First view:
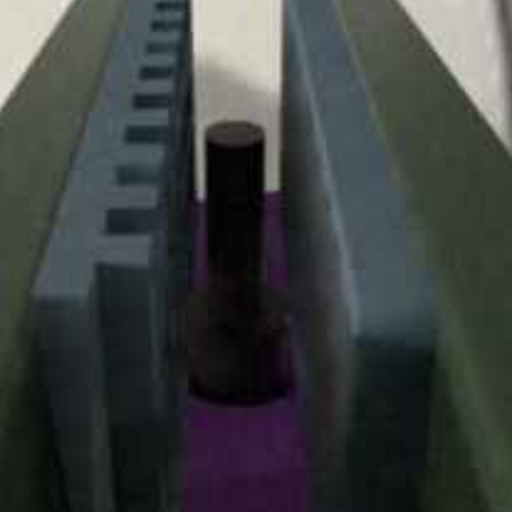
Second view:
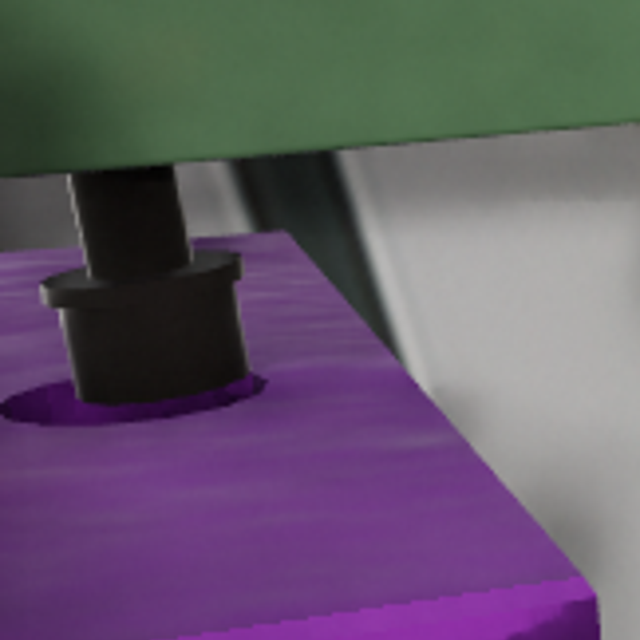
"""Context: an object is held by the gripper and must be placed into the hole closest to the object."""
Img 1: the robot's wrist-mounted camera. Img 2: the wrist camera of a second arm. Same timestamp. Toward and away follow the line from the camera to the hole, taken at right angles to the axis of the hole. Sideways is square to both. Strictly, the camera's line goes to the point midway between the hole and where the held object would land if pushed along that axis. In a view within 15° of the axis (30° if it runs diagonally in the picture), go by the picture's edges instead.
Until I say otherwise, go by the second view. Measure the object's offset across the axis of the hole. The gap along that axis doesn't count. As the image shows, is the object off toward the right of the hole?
Yes
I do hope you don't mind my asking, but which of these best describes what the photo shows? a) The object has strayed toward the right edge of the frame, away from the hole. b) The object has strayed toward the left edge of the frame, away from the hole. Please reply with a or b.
a
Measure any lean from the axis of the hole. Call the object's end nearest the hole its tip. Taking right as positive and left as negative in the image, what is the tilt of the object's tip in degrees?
4°
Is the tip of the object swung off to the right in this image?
Yes.
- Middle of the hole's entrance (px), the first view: (237, 355)
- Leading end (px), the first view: (235, 363)
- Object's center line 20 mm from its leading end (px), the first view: (234, 165)
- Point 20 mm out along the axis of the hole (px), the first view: (238, 169)
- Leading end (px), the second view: (165, 383)
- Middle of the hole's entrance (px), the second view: (134, 395)
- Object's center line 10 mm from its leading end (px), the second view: (125, 190)
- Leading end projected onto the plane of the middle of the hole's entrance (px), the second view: (167, 393)
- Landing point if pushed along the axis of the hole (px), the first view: (235, 367)
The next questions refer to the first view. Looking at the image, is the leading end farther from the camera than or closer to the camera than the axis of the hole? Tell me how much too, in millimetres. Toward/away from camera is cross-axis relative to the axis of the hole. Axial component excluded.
Closer, 1.6 mm
